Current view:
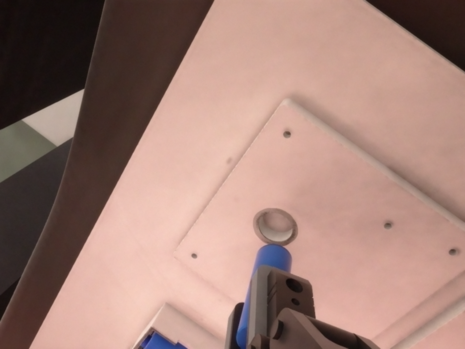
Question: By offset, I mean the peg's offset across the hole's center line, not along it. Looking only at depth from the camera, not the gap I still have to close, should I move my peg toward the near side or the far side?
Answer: Toward the far side.

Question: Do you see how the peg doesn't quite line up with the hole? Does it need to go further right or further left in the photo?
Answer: It needs to go further left.

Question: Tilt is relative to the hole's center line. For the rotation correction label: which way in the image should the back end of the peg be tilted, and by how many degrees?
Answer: Left, 5°

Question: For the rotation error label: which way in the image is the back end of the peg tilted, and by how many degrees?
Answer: Right, 5°
